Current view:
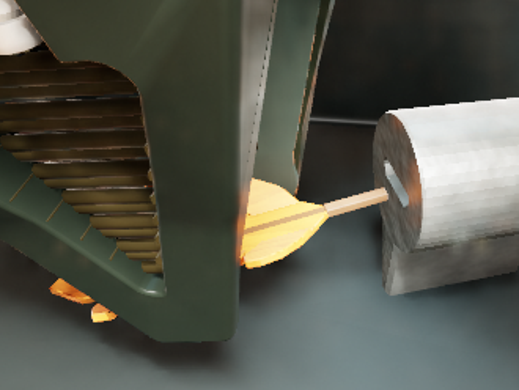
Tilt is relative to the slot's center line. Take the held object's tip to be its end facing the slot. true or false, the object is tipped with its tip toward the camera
true
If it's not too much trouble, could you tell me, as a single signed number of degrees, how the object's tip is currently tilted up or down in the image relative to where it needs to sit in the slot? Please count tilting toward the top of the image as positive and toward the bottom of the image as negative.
+7°
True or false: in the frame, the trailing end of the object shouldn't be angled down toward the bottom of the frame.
True
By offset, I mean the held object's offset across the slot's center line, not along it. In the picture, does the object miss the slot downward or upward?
It misses downward in the picture.
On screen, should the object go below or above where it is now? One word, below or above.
above
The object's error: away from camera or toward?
Toward the camera.
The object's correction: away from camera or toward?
Away from the camera.
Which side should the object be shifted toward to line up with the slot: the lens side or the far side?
the far side
